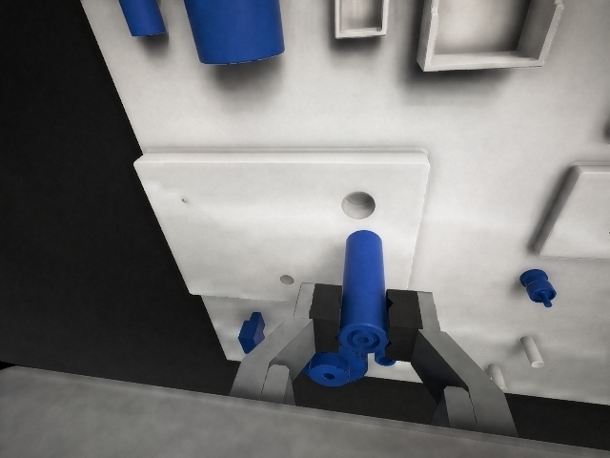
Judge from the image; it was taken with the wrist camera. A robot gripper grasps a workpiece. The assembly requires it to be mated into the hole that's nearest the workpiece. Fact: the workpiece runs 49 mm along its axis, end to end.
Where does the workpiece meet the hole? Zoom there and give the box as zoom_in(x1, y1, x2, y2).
zoom_in(260, 150, 490, 380)
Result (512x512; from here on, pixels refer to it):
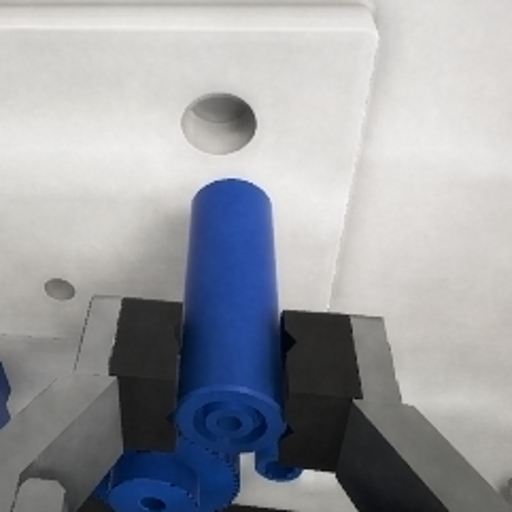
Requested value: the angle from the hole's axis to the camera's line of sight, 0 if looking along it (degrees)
33 deg
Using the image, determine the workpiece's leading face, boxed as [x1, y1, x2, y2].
[190, 176, 272, 239]
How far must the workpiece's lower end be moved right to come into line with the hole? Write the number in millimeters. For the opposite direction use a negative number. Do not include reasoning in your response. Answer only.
-3.3
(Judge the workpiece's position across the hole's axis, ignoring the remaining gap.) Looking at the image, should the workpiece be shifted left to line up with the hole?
Yes
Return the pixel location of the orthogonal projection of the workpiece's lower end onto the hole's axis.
(214, 198)
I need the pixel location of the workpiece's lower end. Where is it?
(231, 209)
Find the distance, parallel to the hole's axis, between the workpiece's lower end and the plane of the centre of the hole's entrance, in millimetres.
26.4 mm
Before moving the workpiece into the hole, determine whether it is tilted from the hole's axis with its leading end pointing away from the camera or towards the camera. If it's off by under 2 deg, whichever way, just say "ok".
ok
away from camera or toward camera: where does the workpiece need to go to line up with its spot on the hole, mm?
toward camera, 2.7 mm
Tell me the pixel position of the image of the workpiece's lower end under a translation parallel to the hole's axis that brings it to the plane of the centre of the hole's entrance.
(232, 135)
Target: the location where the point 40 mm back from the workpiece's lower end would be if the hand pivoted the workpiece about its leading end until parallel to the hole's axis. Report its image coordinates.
(228, 375)
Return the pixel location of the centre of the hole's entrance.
(218, 125)
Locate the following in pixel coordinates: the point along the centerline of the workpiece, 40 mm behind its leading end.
(229, 371)
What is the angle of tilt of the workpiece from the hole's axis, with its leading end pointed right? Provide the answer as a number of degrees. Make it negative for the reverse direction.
0
